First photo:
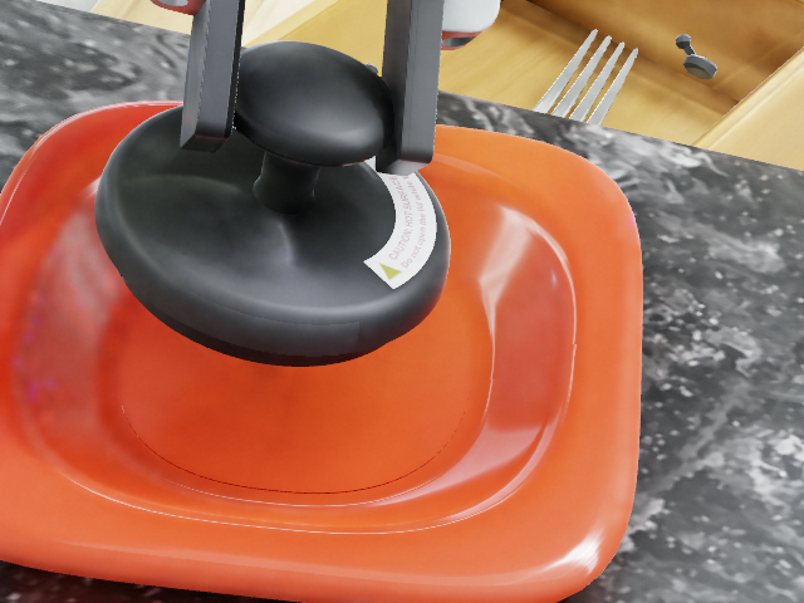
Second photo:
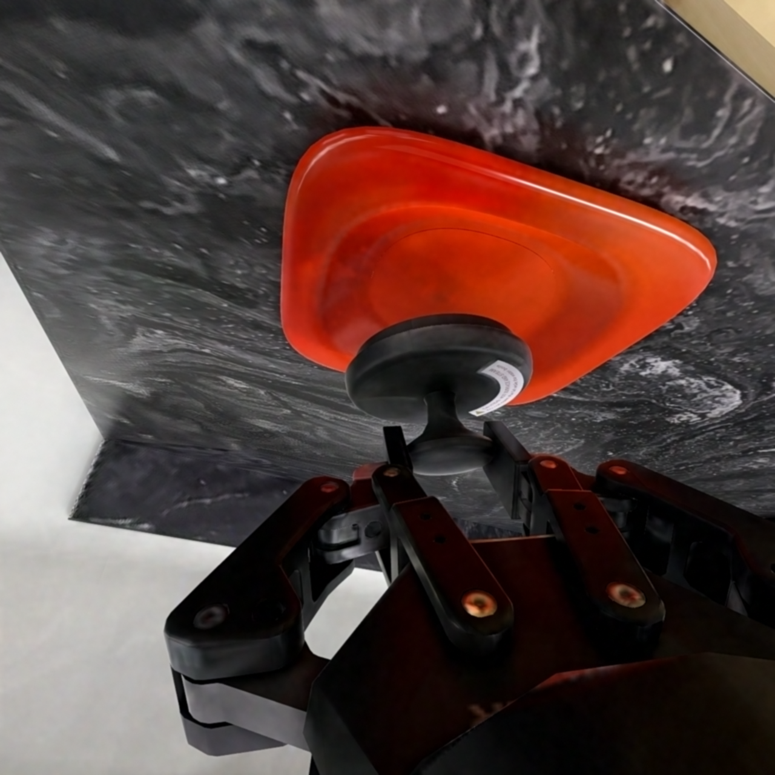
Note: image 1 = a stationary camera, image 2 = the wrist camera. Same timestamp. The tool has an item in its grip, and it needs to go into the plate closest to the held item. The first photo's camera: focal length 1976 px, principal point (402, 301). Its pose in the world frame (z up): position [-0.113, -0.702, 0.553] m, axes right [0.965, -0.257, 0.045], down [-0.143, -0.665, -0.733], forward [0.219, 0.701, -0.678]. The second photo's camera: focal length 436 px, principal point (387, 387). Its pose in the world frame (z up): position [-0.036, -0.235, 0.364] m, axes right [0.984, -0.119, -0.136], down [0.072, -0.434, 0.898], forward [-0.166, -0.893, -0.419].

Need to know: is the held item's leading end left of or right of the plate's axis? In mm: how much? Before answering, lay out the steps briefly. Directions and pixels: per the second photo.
Leading end at (435, 359), plate at (454, 325)
Gap along the axis ≈ 17.6 mm
Pushed straight in, it lands at (438, 324)
Its miss has a component of 16.0 px left
Scale that way ≈ 2.33 px/mm
Offset = 16.0 / 2.33 = 6.9 mm
Final answer: 6.9 mm left
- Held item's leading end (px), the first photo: (267, 256)
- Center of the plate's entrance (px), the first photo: (298, 313)
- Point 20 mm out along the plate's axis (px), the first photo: (299, 244)
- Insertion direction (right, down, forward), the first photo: [-0.05, 0.73, 0.68]
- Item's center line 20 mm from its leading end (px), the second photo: (440, 403)
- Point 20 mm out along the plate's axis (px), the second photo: (451, 365)
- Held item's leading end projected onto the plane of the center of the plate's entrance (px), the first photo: (267, 316)
